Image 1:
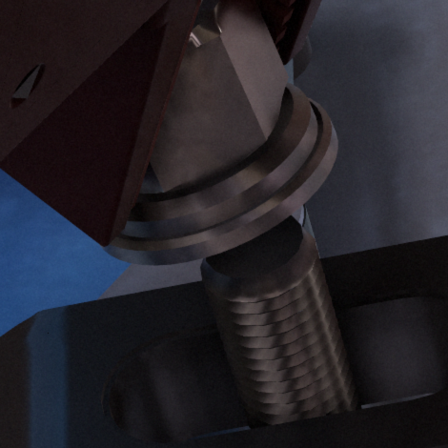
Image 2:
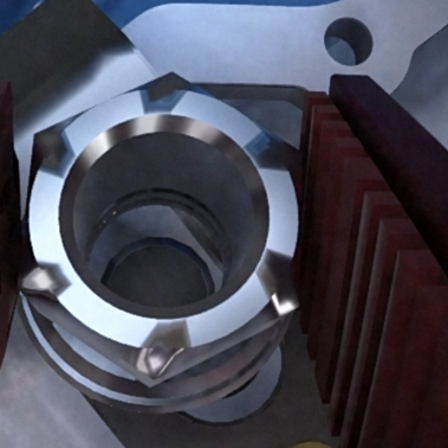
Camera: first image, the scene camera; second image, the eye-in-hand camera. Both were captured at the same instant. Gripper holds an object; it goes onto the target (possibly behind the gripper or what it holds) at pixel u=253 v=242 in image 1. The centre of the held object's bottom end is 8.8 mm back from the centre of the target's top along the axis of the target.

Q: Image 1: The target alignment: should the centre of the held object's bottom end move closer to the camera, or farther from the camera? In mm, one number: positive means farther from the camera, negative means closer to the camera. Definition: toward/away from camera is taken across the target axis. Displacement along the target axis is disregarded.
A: -2.4
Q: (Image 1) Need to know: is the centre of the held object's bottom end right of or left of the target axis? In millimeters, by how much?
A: Left, 2.4 mm
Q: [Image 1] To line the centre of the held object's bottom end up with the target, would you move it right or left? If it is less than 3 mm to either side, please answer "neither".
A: neither
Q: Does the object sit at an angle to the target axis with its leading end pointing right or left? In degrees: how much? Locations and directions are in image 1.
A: Right, 7°
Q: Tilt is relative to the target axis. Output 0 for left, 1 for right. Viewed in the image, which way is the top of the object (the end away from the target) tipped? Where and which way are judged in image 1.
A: 0
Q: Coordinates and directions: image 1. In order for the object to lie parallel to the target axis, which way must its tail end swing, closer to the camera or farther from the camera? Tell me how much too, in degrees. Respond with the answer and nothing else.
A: Closer, 10°
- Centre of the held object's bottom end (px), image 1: (215, 183)
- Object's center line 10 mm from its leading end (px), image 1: (184, 117)
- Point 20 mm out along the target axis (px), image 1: (216, 120)
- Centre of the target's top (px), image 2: (156, 296)
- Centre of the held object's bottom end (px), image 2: (156, 270)
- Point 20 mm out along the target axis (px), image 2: (156, 307)
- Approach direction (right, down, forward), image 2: [0.02, 0.05, 1.00]
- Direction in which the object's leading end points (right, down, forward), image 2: [-0.01, 0.26, 0.97]
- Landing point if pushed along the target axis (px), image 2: (156, 268)
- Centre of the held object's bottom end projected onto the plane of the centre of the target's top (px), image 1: (231, 236)
